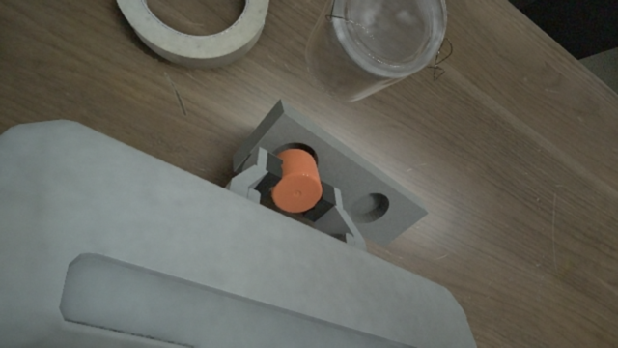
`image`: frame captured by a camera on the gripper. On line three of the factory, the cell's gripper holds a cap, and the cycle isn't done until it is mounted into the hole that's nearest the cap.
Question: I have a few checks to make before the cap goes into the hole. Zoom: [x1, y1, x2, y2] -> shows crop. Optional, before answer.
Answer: [260, 130, 360, 230]
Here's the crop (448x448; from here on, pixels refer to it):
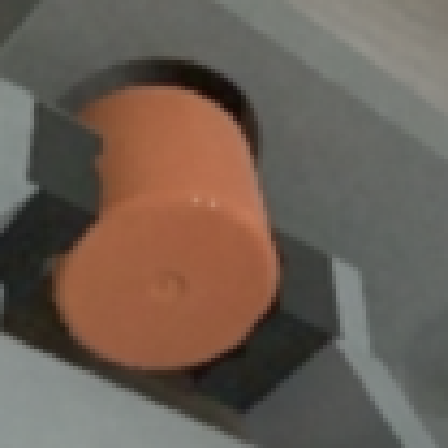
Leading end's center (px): (150, 173)
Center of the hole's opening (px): (147, 155)
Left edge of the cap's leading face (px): (51, 195)
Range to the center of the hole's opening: 18.4 cm
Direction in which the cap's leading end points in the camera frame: [-0.13, -0.57, 0.81]
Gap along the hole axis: 4.1 mm
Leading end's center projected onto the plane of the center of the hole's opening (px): (145, 154)
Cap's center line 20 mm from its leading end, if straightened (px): (176, 274)

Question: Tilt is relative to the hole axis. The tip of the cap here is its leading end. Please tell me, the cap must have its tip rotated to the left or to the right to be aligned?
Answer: To the left.

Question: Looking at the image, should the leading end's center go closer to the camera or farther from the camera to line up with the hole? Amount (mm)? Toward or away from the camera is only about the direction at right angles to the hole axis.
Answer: Farther, 0.2 mm

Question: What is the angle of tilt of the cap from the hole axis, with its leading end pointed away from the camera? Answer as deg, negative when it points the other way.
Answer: 5

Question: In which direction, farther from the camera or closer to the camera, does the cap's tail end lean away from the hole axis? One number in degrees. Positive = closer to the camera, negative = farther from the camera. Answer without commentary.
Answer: 5
